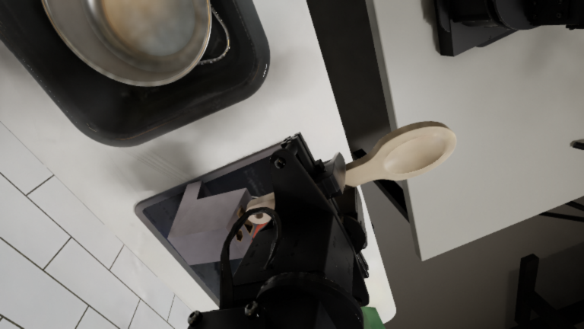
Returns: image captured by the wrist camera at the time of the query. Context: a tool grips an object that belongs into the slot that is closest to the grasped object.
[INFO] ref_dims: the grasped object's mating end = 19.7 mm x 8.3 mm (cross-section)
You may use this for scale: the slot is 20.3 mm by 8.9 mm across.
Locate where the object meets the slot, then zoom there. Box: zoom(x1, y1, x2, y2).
zoom(200, 180, 300, 280)
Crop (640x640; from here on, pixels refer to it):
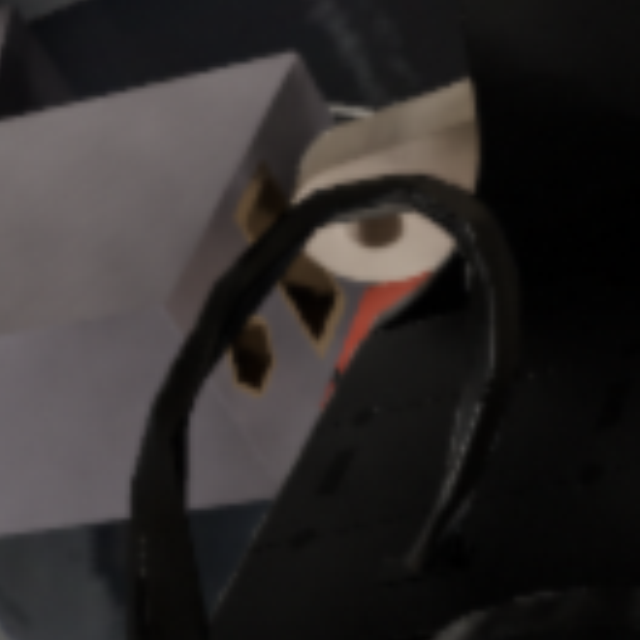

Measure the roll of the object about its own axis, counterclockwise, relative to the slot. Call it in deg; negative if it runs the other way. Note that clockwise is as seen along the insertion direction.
4.1

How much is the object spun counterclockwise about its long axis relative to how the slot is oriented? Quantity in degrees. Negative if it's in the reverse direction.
4.1

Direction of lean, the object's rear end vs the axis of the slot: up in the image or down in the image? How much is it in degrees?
Up, 8.9°

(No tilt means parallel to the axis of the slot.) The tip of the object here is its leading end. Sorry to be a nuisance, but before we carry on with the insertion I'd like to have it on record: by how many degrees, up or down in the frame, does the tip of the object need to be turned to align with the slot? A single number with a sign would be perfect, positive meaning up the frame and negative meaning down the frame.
+8.9°

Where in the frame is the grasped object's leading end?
[307, 228]

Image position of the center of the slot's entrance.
[292, 259]

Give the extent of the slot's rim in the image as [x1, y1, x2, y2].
[243, 174, 338, 344]

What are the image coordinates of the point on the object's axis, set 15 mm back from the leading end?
[411, 187]

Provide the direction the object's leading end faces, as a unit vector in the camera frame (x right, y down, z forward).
[-0.88, 0.38, 0.28]

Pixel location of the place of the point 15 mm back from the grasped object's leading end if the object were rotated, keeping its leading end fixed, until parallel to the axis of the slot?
[416, 206]

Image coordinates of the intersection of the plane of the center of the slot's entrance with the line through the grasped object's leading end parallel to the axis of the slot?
[286, 232]

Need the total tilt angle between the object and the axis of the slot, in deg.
8.9°
